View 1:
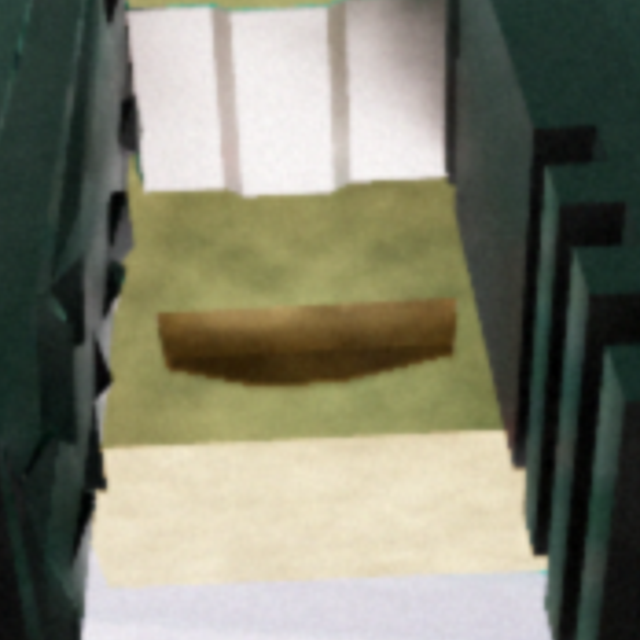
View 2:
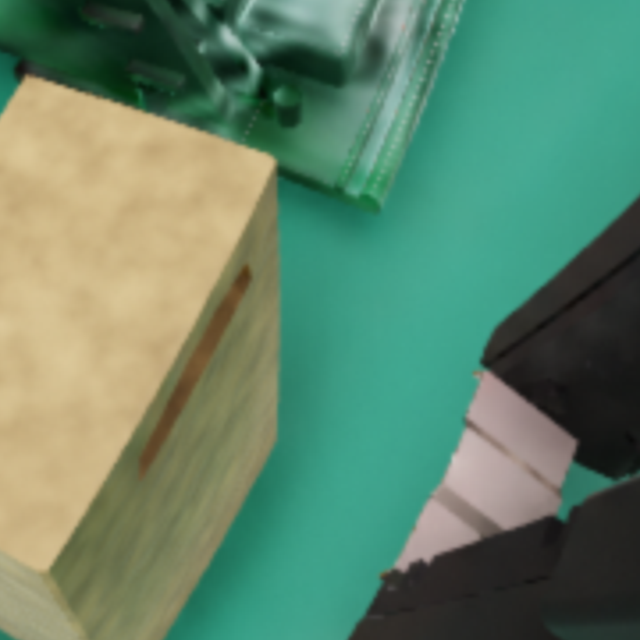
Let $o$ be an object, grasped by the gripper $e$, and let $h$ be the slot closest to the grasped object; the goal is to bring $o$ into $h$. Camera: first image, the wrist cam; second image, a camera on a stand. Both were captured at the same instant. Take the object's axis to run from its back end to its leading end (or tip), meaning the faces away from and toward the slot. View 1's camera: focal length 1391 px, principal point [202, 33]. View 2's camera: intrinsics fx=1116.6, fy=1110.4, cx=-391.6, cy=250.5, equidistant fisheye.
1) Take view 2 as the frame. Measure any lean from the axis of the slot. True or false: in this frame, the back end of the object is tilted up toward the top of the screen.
False

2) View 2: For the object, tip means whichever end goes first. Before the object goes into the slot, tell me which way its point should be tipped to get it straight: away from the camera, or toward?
Away

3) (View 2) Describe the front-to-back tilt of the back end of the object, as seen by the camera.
Leaning away from the camera

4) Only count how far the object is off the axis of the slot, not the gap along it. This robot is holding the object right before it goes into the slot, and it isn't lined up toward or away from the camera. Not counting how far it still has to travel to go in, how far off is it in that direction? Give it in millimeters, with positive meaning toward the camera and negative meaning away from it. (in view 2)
+1.6 mm

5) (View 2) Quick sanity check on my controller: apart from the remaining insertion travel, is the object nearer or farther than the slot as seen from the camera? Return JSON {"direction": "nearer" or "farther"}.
{"direction": "nearer"}
